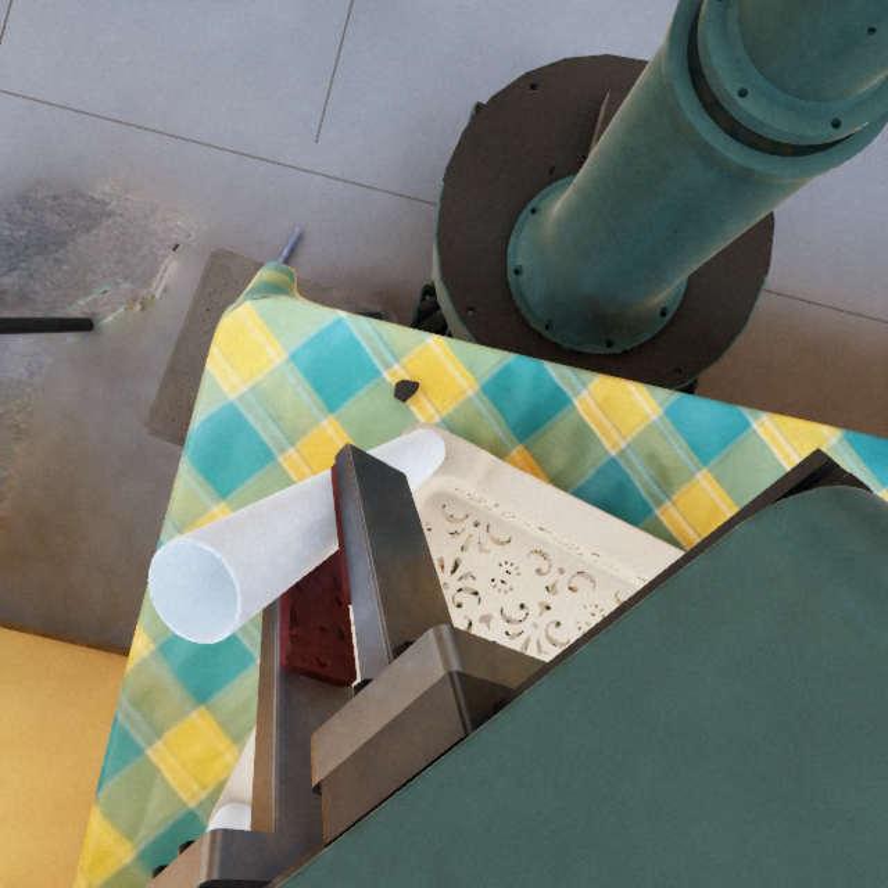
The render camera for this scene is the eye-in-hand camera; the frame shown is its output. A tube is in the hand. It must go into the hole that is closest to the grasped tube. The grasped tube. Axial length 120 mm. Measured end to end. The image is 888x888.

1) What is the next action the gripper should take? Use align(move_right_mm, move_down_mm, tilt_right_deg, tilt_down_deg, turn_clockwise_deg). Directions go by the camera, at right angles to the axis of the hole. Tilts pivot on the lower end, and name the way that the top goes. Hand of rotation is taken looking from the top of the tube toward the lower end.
align(-0.6, -0.2, 18, -11, 0)
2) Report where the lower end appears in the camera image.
[425, 450]
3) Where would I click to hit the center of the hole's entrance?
[423, 450]
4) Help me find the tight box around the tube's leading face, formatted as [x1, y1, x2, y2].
[405, 429, 445, 471]
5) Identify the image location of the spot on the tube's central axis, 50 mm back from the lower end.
[369, 484]
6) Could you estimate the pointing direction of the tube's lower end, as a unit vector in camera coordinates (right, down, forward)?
[0.28, -0.18, 0.94]
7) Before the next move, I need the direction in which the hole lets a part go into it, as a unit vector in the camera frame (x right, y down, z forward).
[-0.04, 0.02, 1.00]
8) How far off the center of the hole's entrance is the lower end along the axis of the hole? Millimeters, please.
Unclear when looking along the axis: about 0 to 19 mm. A look from the side would help.
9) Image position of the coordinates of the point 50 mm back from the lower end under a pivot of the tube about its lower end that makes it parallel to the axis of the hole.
[425, 449]
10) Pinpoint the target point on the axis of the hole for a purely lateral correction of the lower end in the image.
[423, 450]
